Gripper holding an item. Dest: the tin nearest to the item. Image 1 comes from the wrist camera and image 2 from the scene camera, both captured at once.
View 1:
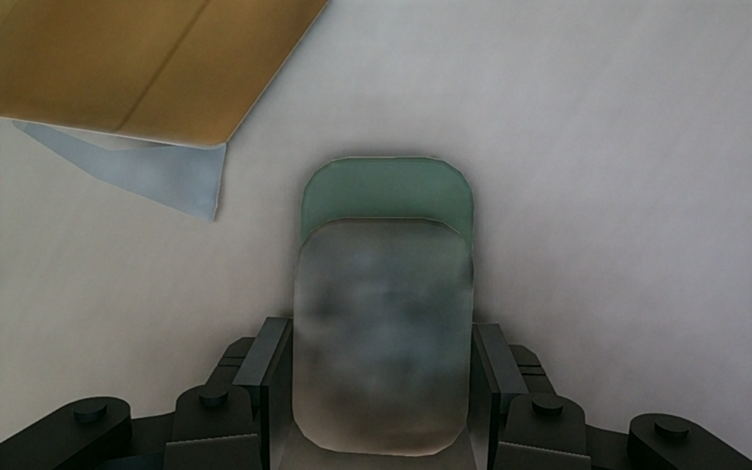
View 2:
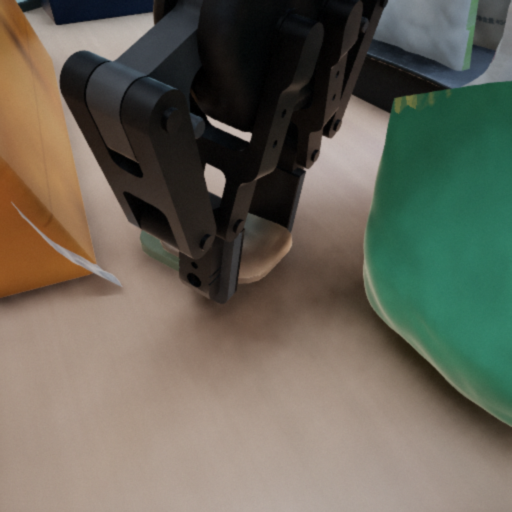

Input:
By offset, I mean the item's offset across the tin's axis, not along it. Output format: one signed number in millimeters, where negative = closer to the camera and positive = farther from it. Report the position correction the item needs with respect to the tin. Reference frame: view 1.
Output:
-12.7

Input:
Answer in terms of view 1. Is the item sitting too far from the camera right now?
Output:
Yes

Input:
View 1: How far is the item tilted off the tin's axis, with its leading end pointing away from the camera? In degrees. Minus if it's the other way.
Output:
3

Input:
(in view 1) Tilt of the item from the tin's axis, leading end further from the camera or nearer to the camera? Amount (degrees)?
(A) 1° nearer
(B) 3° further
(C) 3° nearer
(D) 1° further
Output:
B
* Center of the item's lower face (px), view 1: [381, 334]
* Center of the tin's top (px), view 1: [384, 275]
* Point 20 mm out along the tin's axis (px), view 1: [385, 298]
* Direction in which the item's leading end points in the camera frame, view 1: [0.02, -0.11, 0.99]
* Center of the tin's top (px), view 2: [202, 237]
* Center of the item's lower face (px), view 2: [225, 242]
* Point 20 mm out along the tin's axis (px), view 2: [201, 201]
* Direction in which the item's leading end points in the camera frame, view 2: [-0.01, 0.76, 0.65]
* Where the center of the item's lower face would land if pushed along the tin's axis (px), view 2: [225, 249]
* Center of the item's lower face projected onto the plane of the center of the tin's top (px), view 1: [381, 329]

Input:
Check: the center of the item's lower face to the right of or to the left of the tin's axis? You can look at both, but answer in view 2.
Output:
Right
